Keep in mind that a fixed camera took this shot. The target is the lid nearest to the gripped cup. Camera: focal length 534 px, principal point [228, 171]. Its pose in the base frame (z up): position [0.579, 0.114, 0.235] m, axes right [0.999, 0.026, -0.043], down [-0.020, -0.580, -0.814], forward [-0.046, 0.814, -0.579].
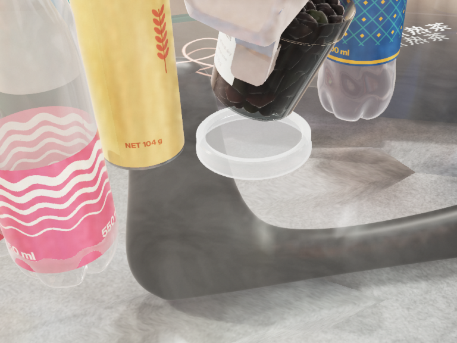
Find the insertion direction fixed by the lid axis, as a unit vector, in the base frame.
[0.00, 0.00, -1.00]

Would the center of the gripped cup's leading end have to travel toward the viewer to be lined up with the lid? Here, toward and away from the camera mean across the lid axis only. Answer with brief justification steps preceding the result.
Bottom at [252, 93], lid at [253, 130]
Gap along the axis ≈ 23.3 mm
Pushed straight in, it lands at [253, 128]
Its miss has a component of 2.4 px away from the viewer
Scale that way ≈ 0.86 px/mm
Offset = 2.4 / 0.86 = 2.8 mm
Answer: Yes

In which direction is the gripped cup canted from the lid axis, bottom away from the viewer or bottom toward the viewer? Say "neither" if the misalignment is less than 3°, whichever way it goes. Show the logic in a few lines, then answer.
Bottom at [252, 93]
10 mm back along its center line: [258, 79]
If it were straight, that would be at [252, 77]
The difference has a component of 1.0 px toward the viewer
At about 0.77 px/mm, that's 1.0 / 0.77 = 1.3 mm
Its upper end leans asin(1.3 / 10) = 7° that way, so its bottom points away from the viewer
Answer: Away

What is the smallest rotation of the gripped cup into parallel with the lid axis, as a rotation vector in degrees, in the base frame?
[-8, -19, 0]
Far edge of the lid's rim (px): [252, 106]
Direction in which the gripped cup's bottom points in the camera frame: [-0.28, 0.69, 0.67]
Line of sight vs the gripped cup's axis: 57°
